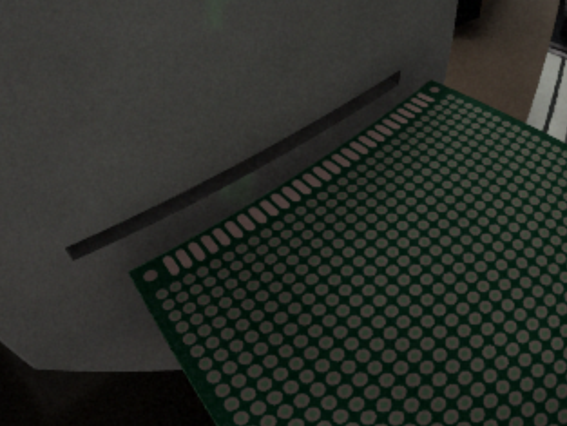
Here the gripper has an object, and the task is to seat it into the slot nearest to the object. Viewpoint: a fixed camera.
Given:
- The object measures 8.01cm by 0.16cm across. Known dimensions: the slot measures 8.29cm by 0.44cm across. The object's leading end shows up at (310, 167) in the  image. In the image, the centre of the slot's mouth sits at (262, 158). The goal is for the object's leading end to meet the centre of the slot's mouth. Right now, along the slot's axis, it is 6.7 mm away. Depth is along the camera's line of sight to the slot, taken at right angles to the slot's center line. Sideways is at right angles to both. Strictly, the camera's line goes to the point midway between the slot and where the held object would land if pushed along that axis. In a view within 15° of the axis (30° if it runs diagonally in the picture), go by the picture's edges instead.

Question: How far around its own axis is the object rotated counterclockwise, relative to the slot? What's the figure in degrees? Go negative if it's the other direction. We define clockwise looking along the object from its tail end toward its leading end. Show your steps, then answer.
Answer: Across its leading end, its midline runs from (129, 273) to (430, 82)
Matched to the slot, that would run from (127, 270) to (430, 85)
So it's rolled about 1° counterclockwise
Answer: 1
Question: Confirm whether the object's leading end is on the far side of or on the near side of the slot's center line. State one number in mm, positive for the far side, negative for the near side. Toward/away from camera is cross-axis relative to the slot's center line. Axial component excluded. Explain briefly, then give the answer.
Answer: Leading end at (310, 167), slot at (262, 158)
Gap along the axis ≈ 6.7 mm
Pushed straight in, it lands at (290, 149)
Its miss has a component of 13.6 px to the far side
Scale that way ≈ 2.81 px/mm
Offset = 13.6 / 2.81 = 4.8 mm
Answer: 4.8
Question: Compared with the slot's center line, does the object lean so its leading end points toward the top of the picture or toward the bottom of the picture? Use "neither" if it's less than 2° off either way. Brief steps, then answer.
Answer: Leading end at (310, 167)
50 mm back along its center line: (519, 328)
If it were straight, that would be at (499, 352)
The difference has a component of 29.2 px toward the top of the picture
At about 7.04 px/mm, that's 29.2 / 7.04 = 4.1 mm
Its tail end leans asin(4.1 / 50) = 5° that way, so its leading end points toward the bottom of the picture
Answer: Down
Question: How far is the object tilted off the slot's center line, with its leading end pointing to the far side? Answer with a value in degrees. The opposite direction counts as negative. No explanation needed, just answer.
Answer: 6
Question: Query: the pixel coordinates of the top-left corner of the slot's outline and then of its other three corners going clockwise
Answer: (64, 248), (400, 69), (398, 84), (72, 261)
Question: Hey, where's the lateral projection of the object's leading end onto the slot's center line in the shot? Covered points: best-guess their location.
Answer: (282, 179)
